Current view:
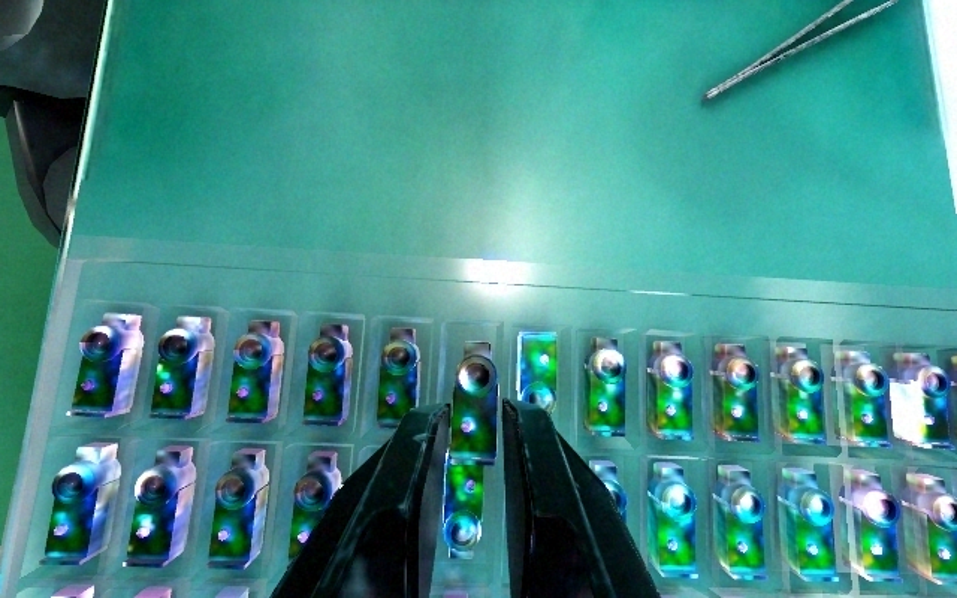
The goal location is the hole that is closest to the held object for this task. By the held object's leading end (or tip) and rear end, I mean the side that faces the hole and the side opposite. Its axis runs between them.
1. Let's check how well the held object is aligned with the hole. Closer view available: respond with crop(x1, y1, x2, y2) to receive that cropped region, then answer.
crop(330, 270, 600, 540)
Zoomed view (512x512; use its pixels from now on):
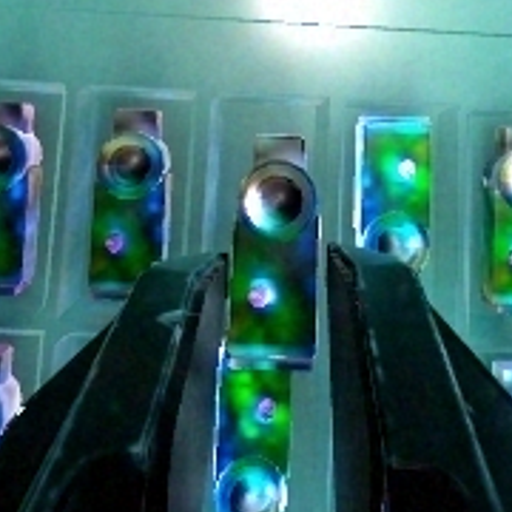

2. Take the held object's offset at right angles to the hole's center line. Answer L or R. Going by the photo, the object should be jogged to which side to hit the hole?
L

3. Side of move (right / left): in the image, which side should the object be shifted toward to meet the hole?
Left

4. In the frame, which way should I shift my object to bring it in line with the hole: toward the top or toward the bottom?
top

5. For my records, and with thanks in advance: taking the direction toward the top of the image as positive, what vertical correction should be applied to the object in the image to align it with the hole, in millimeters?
+3.8 mm

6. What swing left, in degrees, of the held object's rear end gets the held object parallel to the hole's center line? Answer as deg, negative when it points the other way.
-2.6

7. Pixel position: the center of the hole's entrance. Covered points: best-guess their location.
(264, 208)

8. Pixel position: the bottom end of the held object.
(276, 242)

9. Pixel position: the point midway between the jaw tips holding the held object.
(275, 258)

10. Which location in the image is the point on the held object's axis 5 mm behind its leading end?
(275, 245)

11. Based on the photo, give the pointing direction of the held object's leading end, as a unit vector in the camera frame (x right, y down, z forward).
[0.00, 0.23, 0.97]

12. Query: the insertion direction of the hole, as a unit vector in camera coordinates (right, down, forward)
[-0.05, 0.12, 0.99]

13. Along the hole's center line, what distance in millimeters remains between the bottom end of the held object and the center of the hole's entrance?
Hard to tell when looking along the axis: about 10 to 23 mm. A look from the side would help.

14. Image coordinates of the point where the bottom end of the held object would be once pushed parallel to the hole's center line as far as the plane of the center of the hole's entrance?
(273, 230)

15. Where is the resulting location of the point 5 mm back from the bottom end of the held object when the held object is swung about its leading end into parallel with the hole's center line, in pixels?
(277, 248)

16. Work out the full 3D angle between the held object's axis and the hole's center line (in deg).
6.9°
